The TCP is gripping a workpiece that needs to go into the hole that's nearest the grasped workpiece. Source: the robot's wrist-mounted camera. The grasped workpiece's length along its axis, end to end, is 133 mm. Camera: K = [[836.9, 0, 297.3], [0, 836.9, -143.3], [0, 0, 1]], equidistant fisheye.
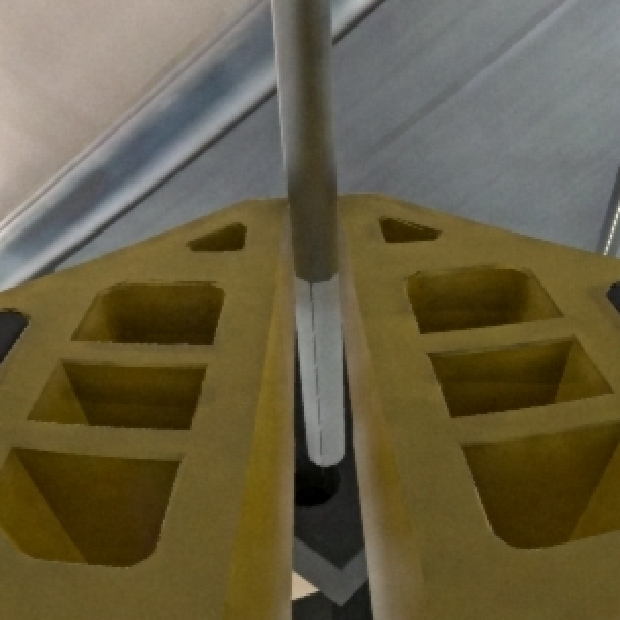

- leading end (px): (326, 453)
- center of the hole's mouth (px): (308, 480)
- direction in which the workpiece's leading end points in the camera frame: [0.05, 0.92, 0.38]
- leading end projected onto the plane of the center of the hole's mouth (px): (327, 487)
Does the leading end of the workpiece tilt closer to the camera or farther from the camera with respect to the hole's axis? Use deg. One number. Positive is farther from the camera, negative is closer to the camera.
0
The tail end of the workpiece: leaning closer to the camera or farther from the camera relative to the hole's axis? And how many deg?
0 degrees
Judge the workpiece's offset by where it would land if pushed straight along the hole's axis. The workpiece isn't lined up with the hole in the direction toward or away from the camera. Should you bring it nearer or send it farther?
Farther
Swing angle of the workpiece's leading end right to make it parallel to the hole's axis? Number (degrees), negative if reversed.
-1
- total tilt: 1 degree
